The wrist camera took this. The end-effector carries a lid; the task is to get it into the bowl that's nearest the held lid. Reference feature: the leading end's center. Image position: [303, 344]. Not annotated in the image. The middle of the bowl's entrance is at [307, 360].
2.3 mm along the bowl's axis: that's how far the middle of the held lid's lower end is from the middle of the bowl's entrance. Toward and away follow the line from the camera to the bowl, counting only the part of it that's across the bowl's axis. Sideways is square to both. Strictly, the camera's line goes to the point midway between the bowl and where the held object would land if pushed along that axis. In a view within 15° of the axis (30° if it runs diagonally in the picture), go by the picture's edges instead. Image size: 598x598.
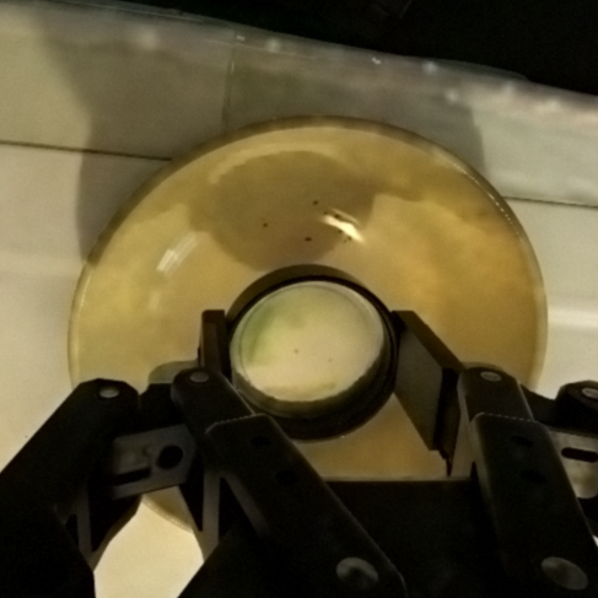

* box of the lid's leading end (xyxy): [219, 263, 387, 419]
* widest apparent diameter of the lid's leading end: 170 px
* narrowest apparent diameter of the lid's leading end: 154 px
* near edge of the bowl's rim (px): [221, 145]
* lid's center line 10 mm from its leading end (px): [310, 359]
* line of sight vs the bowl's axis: 28°
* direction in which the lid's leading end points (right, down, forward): [-0.03, -0.27, 0.96]
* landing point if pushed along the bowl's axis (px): [302, 341]
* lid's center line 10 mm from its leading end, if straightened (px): [309, 359]

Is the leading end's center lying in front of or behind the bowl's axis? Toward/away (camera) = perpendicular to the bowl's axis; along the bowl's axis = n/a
in front

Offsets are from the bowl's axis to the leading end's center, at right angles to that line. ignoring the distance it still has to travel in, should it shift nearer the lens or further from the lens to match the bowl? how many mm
further from the lens, 6.5 mm
